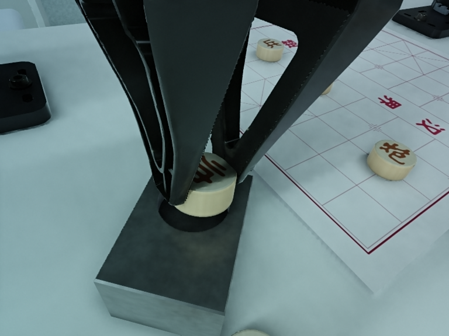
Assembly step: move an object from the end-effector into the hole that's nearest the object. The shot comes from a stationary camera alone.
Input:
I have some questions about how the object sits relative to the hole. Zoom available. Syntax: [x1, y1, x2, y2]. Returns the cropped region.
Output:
[90, 120, 250, 280]
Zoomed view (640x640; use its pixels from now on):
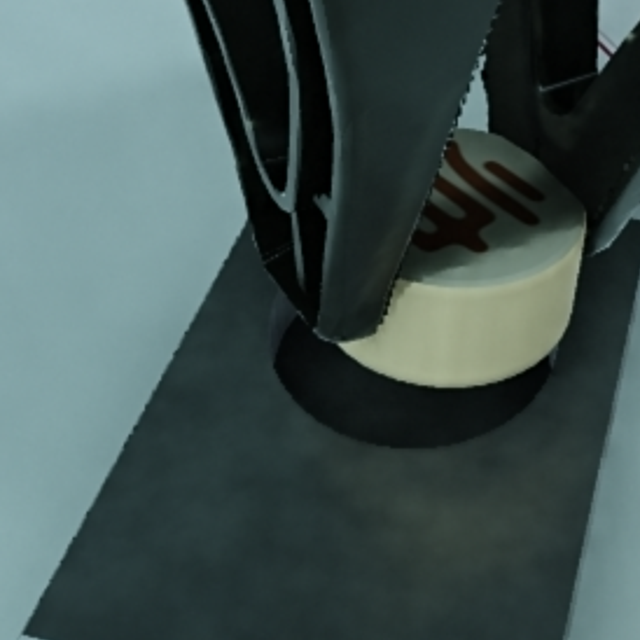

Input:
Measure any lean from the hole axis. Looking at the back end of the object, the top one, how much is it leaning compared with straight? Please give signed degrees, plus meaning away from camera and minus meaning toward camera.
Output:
+9.1°

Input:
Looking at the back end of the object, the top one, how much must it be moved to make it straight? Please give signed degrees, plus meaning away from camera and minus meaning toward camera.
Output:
-9.1°

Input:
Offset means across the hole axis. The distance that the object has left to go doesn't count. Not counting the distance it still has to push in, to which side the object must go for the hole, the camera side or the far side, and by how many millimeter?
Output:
To the far side, 0.9 mm.

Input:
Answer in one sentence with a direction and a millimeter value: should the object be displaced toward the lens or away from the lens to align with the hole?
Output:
It should be displaced 0.9 mm away from the lens.

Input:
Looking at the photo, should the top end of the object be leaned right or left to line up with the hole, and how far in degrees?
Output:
Left, 1.8°

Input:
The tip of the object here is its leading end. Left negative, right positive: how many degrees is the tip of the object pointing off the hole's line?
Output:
-1.8°
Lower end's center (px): (444, 300)
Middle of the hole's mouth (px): (415, 324)
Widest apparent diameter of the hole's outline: 290 px
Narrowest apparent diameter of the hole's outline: 228 px
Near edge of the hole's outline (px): (408, 449)
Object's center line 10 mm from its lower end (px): (451, 219)
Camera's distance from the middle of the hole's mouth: 12.3 cm
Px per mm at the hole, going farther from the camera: 7.8
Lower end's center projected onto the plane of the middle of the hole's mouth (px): (442, 332)
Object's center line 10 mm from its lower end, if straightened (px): (447, 231)
